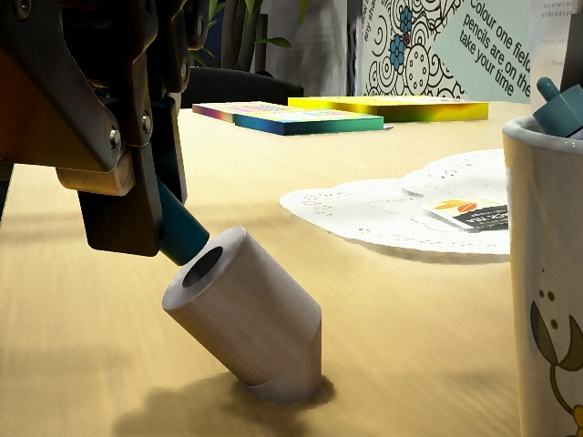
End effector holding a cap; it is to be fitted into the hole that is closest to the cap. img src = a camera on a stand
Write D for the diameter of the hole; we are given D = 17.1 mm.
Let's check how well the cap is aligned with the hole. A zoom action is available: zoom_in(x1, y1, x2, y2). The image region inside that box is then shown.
zoom_in(120, 190, 250, 320)
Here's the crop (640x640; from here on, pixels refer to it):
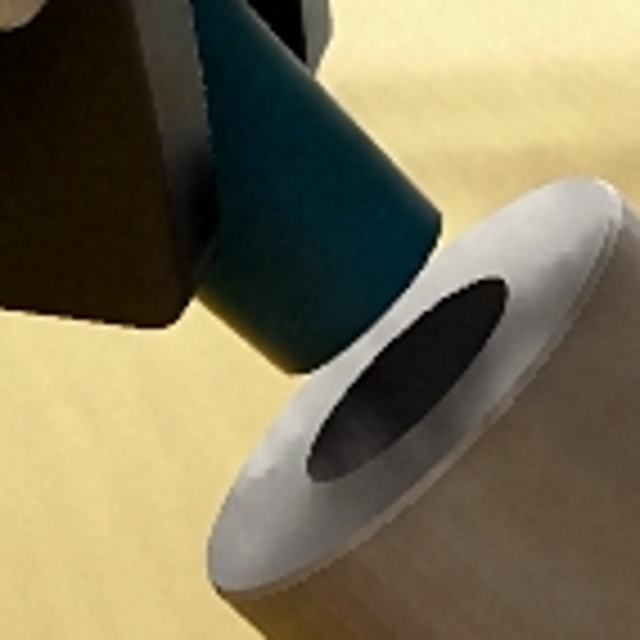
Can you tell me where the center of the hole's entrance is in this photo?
(406, 378)
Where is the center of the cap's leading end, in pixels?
(366, 296)
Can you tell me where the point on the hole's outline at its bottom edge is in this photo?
(308, 477)
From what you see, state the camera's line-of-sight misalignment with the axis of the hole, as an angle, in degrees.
74
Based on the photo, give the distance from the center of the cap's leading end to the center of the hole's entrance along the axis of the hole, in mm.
5.7
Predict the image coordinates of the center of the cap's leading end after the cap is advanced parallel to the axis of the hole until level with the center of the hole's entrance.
(430, 358)
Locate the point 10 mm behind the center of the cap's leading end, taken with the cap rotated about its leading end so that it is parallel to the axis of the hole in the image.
(252, 185)
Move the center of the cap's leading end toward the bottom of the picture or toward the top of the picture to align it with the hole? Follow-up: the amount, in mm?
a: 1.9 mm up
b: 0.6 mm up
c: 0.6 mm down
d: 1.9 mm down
d
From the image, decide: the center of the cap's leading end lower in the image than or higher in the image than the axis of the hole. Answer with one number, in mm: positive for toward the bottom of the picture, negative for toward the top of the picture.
-1.9
